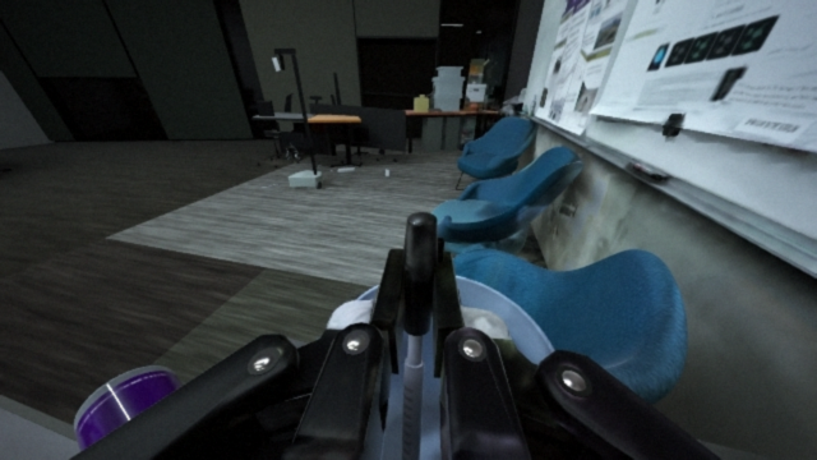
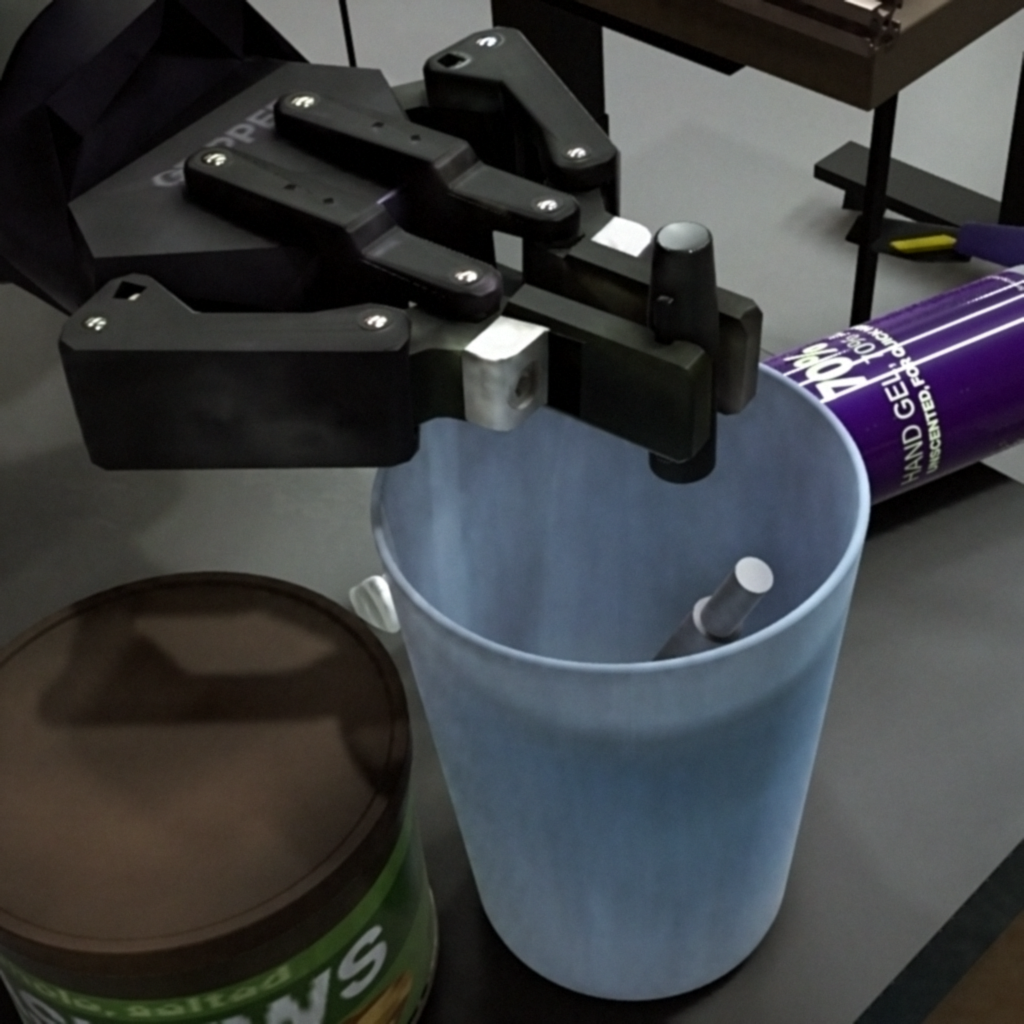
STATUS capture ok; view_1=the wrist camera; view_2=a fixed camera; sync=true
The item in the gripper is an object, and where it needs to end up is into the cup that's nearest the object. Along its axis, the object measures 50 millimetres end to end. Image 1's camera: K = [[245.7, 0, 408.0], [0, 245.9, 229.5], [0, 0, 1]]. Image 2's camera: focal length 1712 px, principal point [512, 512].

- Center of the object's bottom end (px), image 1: [416, 324]
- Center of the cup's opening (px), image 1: [438, 347]
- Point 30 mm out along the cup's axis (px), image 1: [444, 290]
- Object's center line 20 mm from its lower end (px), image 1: [418, 287]
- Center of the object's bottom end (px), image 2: [682, 462]
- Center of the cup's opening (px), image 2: [617, 485]
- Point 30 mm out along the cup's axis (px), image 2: [613, 354]
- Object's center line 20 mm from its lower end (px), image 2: [683, 377]
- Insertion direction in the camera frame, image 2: [0.07, 0.73, 0.68]
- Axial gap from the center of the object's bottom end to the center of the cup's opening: 2 mm
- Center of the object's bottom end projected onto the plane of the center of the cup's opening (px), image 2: [682, 472]
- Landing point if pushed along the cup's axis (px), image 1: [416, 327]
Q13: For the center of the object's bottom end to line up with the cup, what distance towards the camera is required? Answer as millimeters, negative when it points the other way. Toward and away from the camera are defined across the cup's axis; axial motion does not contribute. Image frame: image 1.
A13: 8
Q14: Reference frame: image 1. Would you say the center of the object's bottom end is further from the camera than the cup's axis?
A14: Yes
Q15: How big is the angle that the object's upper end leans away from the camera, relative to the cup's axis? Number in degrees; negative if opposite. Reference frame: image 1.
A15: 1
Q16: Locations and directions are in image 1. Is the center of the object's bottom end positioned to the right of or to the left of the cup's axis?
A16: Left
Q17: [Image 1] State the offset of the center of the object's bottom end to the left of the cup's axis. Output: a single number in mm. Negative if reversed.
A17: 9
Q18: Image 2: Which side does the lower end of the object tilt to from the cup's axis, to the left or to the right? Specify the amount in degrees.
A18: 0°
